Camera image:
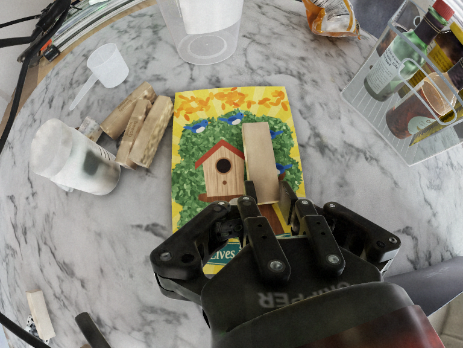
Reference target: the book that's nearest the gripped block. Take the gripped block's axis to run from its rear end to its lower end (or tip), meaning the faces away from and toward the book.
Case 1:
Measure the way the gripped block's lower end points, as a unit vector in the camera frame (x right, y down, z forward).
[-0.02, 0.28, 0.96]
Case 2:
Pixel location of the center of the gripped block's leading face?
(258, 164)
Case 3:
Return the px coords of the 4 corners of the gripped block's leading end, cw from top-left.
(241, 130), (265, 129), (276, 203), (250, 205)
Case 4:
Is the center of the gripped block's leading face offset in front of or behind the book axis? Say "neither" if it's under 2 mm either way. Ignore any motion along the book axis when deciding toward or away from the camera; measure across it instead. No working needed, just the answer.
behind
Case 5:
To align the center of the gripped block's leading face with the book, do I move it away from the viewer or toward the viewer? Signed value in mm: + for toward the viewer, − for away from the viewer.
+7.7
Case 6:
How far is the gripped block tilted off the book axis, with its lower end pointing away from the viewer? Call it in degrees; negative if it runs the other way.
-3
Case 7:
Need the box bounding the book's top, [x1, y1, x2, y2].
[175, 86, 311, 274]
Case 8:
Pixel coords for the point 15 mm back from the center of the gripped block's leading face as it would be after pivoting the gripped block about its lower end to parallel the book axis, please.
(260, 159)
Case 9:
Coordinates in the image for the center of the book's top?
(237, 168)
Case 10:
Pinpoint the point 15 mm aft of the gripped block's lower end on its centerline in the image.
(261, 159)
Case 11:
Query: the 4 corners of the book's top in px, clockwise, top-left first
(175, 92), (285, 86), (311, 263), (175, 274)
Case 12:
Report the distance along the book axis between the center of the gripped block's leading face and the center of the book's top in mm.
Hard to tell at this size: probably 0 to 8 mm. A closer look would help.
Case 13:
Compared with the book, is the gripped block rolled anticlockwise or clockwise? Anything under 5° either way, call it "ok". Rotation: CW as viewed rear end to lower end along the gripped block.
ok
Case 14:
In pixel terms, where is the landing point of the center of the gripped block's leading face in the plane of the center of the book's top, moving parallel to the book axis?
(257, 166)
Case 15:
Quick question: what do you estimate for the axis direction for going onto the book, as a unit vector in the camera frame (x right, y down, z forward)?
[0.00, 0.25, 0.97]
